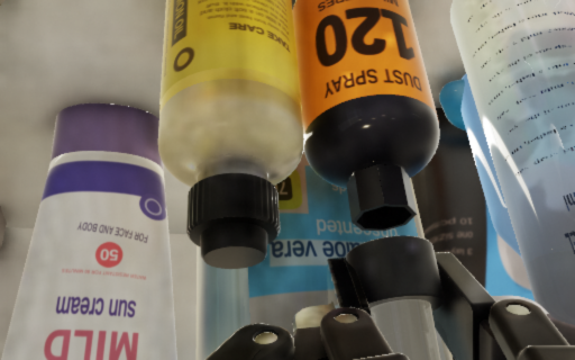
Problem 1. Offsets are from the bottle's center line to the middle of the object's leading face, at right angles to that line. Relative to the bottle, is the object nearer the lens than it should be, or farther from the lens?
Nearer
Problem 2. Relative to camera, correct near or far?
Far
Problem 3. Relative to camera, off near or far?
Near
